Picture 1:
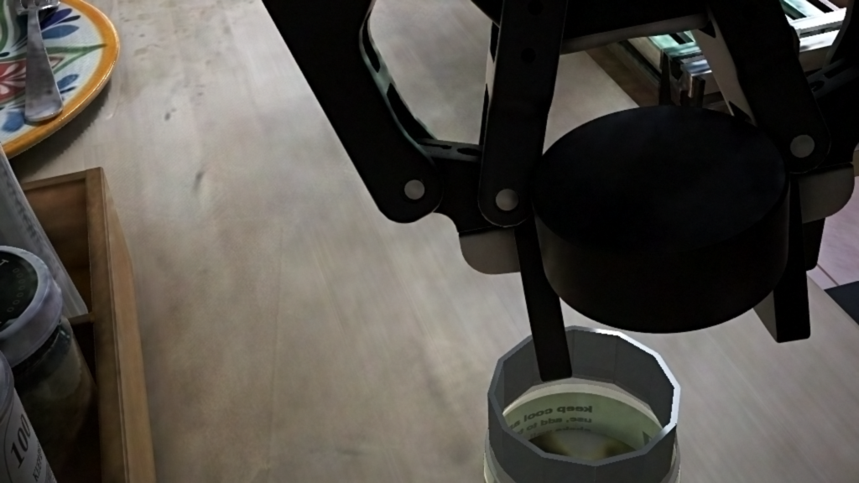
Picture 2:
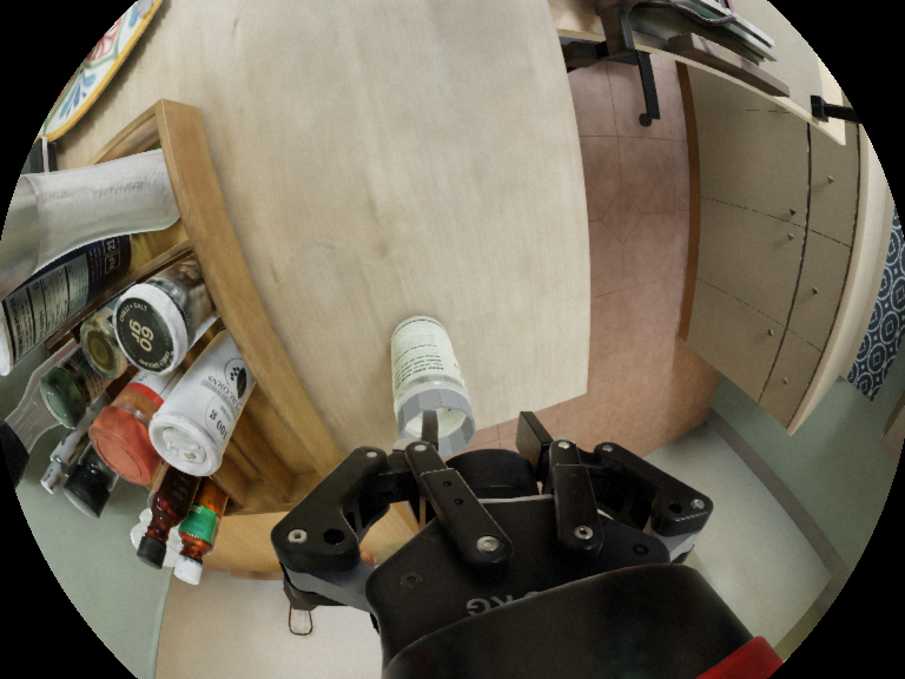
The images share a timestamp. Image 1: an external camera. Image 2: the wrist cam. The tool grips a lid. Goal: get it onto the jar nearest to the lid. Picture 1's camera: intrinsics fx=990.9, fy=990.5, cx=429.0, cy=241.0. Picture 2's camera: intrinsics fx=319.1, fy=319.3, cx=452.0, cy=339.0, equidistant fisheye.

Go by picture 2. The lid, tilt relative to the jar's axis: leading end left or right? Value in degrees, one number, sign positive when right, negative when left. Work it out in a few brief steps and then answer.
Leading end at (483, 480)
10 mm back along its center line: (485, 497)
If it were straight, that would be at (488, 497)
The difference has a component of 3.2 px left
At about 2.21 px/mm, that's 3.2 / 2.21 = 1.4 mm
Its tail end leans asin(1.4 / 10) = 8° that way, so its leading end points right
So: 8

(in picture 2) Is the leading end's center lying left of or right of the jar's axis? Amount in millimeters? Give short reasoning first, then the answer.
Leading end at (483, 480), jar at (438, 434)
Gap along the axis ≈ 36.4 mm
Pushed straight on, it lands at (465, 428)
Its miss has a component of 27.8 px right
Scale that way ≈ 1.81 px/mm
Offset = 27.8 / 1.81 = 15.4 mm
So: Right, 15.4 mm

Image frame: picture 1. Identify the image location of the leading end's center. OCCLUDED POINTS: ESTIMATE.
(661, 249)

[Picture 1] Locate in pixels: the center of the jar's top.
(584, 390)

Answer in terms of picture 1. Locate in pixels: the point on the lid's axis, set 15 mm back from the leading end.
(657, 192)

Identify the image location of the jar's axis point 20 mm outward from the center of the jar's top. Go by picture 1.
(587, 324)

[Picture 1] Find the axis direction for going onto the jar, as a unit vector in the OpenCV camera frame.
[0.06, 0.79, 0.61]

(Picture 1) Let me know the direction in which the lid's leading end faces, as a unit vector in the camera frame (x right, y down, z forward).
[0.20, 0.75, 0.63]

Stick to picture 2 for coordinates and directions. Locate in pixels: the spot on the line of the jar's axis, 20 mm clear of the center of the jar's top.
(445, 462)

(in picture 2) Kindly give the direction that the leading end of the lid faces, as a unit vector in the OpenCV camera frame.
[-0.05, -0.51, 0.86]

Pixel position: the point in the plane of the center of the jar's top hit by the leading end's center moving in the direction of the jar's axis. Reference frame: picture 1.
(647, 375)

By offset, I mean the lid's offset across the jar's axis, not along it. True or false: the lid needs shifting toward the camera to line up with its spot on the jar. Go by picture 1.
True

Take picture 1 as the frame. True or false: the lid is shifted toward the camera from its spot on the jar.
False
